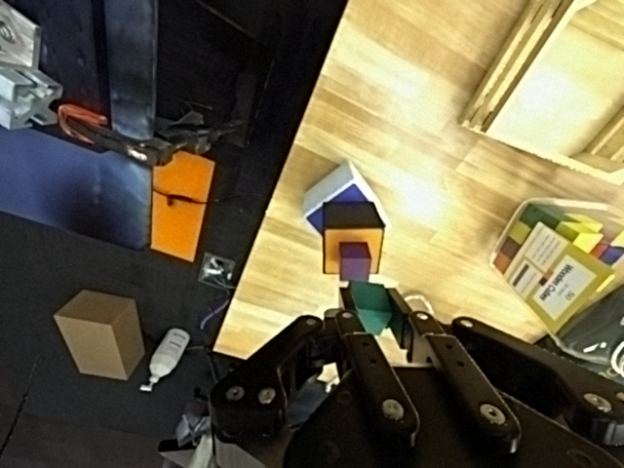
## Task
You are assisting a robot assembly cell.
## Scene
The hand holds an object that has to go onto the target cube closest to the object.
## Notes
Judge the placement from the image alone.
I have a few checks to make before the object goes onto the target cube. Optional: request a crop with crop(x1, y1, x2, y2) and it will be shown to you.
crop(310, 240, 430, 360)
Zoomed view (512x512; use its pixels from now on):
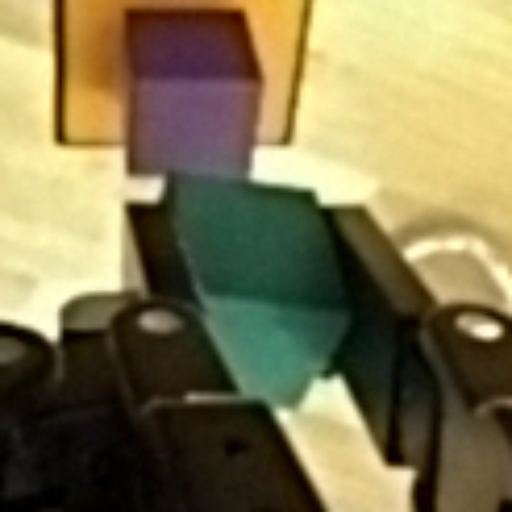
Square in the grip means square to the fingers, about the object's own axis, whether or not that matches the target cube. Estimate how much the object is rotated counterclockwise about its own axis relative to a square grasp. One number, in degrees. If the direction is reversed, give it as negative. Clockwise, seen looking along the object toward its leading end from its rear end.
-10
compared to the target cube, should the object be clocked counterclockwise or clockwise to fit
counterclockwise
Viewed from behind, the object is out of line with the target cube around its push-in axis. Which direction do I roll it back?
Counterclockwise
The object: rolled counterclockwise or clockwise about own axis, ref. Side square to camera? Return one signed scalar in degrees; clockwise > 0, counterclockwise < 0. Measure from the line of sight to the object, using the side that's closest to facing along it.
23
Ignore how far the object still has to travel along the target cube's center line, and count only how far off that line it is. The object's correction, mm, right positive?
-2 mm
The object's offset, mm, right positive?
2 mm
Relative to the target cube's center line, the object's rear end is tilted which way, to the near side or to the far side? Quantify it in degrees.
3° to the far side
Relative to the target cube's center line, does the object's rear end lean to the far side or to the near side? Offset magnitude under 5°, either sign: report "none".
none
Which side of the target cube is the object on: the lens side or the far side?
the lens side
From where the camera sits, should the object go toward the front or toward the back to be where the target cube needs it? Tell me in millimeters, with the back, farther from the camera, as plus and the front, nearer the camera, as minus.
+2 mm
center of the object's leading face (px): [221, 227]
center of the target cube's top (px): [194, 132]
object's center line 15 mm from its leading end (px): [235, 300]
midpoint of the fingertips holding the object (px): [241, 258]
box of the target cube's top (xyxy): [124, 79, 268, 182]
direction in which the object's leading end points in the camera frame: [0.03, -0.57, 0.82]
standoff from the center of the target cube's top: 27 mm
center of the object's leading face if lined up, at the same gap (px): [212, 236]
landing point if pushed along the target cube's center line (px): [202, 123]
